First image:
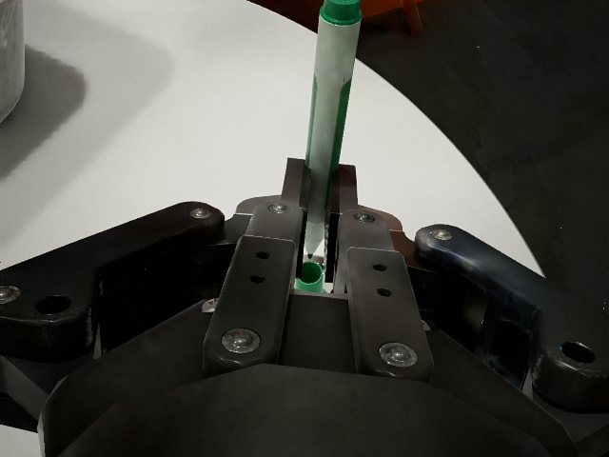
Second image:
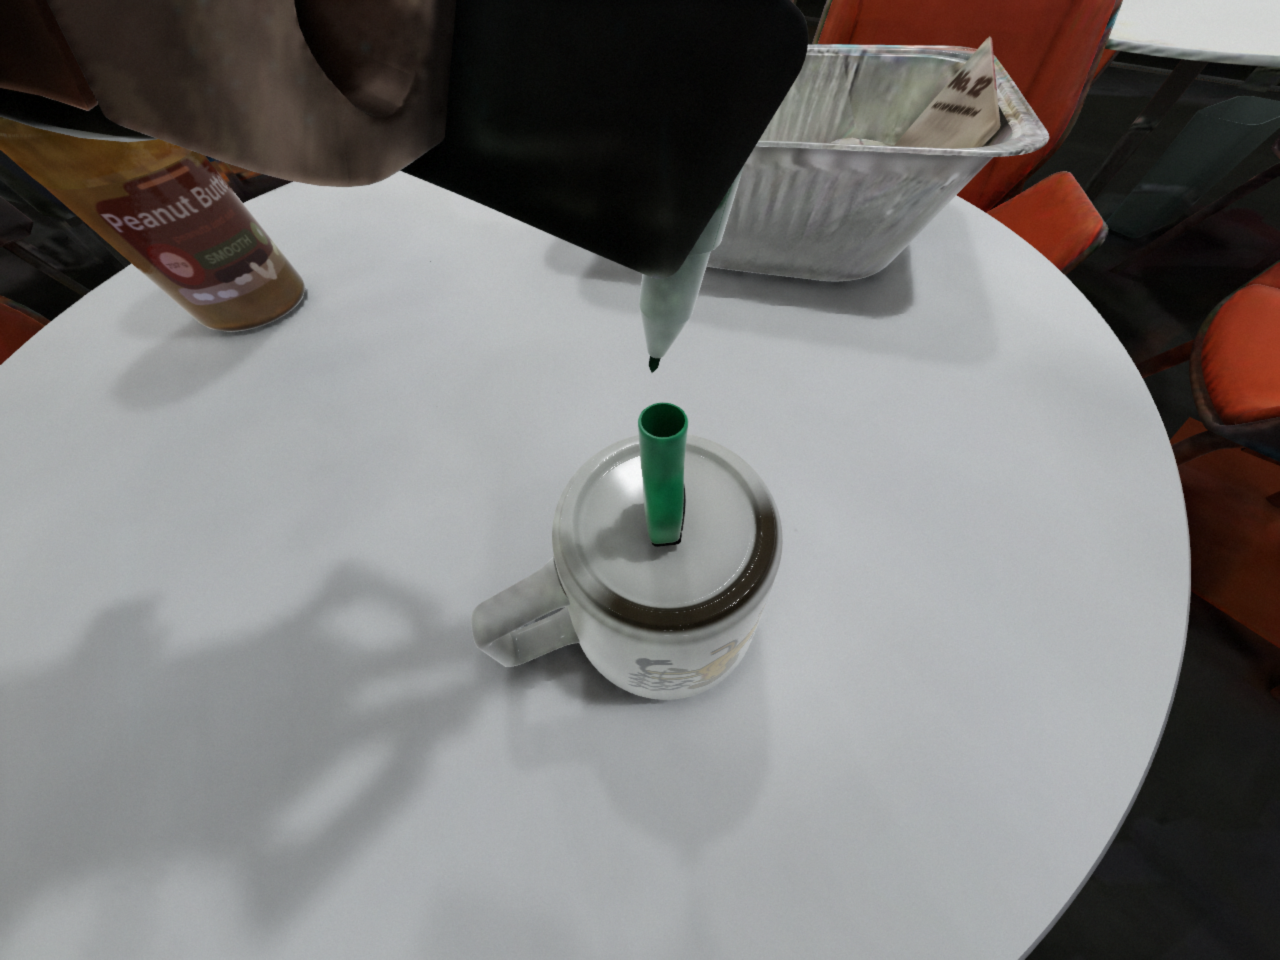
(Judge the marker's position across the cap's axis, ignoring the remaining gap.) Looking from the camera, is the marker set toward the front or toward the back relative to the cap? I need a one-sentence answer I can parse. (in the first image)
It is set toward the front.

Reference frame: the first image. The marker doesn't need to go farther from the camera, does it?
Yes, it does.

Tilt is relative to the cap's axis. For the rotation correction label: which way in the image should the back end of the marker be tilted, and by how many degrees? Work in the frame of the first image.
Left, 5°

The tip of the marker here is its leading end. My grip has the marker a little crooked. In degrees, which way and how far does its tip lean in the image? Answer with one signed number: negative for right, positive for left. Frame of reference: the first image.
5°

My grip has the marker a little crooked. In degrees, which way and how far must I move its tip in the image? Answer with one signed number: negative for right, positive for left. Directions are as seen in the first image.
-5°

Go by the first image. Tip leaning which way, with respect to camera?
Toward the camera.
